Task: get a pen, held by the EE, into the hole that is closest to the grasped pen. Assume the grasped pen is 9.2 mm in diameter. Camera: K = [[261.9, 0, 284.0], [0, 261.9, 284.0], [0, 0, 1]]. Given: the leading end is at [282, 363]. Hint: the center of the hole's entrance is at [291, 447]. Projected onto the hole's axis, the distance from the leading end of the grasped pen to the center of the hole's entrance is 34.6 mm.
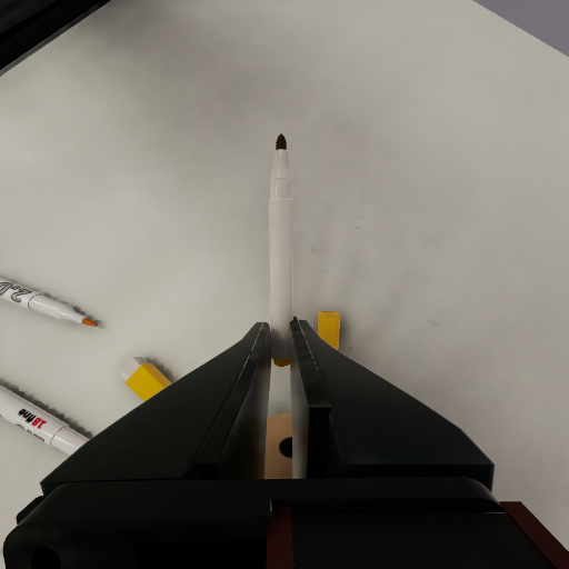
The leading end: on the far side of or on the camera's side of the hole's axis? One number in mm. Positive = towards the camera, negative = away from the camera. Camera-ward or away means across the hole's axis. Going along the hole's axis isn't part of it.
-8
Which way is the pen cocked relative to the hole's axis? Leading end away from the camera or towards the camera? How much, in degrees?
away, 2.1°
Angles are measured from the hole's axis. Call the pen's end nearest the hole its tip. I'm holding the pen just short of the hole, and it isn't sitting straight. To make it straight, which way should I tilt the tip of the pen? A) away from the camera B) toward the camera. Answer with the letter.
B
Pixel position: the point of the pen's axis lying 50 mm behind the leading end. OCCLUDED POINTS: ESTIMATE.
[281, 244]
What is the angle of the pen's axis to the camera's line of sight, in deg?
58.4°
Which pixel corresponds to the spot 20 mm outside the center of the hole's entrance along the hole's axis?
[291, 405]
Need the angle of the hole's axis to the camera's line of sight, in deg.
45.4°
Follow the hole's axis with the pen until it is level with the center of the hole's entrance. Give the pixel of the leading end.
[283, 432]
